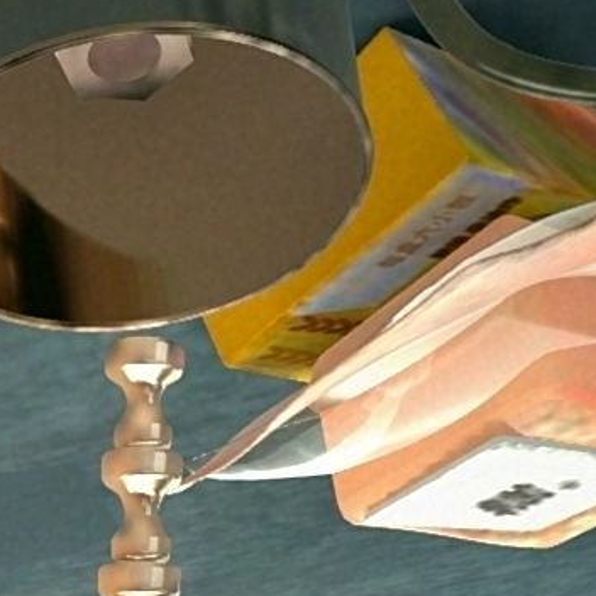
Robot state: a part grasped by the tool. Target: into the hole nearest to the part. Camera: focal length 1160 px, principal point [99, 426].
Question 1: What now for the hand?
Tilt the part's back end 8° to the right and 11° nearer to the camera, pivoting on its leading end. Shift the part 0.0034 m to the right and 0.0005 m nearer to the camera. Then guide it straight in.

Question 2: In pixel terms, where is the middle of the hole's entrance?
[124, 55]

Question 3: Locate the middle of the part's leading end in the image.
[144, 346]

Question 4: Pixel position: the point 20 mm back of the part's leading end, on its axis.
[142, 481]

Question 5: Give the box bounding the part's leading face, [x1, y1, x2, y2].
[105, 334, 183, 358]

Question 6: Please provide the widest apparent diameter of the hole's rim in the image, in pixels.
75

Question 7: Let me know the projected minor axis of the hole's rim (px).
53

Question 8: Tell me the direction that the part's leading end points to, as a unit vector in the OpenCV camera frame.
[0.02, -0.97, 0.24]

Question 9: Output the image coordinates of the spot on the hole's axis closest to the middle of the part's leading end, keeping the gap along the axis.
[167, 341]

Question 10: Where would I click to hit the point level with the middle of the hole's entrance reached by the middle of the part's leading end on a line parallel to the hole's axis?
[104, 60]
